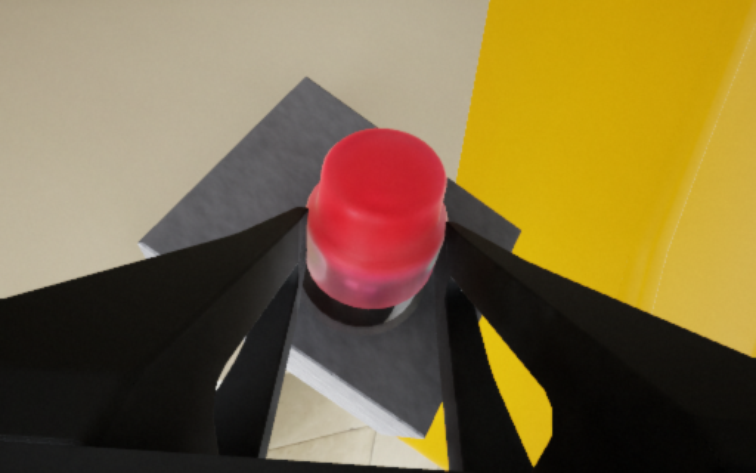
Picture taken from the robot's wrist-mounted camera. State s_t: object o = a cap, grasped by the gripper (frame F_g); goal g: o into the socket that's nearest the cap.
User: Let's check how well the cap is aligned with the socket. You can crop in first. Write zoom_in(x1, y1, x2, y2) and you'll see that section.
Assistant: zoom_in(250, 110, 510, 370)
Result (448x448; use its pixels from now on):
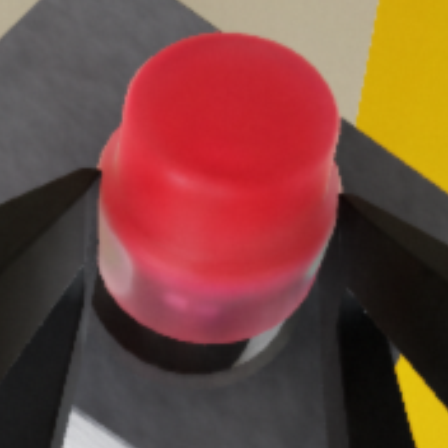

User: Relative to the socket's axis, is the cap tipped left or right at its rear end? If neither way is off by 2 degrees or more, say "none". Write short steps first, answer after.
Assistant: Leading end at (208, 244)
30 mm back along its center line: (233, 97)
If it were straight, that would be at (281, 158)
The difference has a component of 42.3 px left
At about 7.94 px/mm, that's 42.3 / 7.94 = 5.3 mm
Its rear end leans asin(5.3 / 30) = 10° that way, so its leading end points right
Answer: left

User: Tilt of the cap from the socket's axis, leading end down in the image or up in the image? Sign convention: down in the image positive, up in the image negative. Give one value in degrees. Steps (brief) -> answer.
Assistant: Leading end at (208, 244)
30 mm back along its center line: (233, 97)
If it were straight, that would be at (281, 158)
The difference has a component of 61.5 px up in the image
At about 7.32 px/mm, that's 61.5 / 7.32 = 8.4 mm
Its rear end leans asin(8.4 / 30) = 16° that way, so its leading end points down in the image
Answer: +16
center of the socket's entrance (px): (193, 262)
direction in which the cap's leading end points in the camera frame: [-0.11, 0.62, 0.77]
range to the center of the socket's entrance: 12.3 cm
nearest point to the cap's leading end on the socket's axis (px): (206, 247)
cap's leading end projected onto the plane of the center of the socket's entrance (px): (195, 259)
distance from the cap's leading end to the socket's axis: 0.7 mm
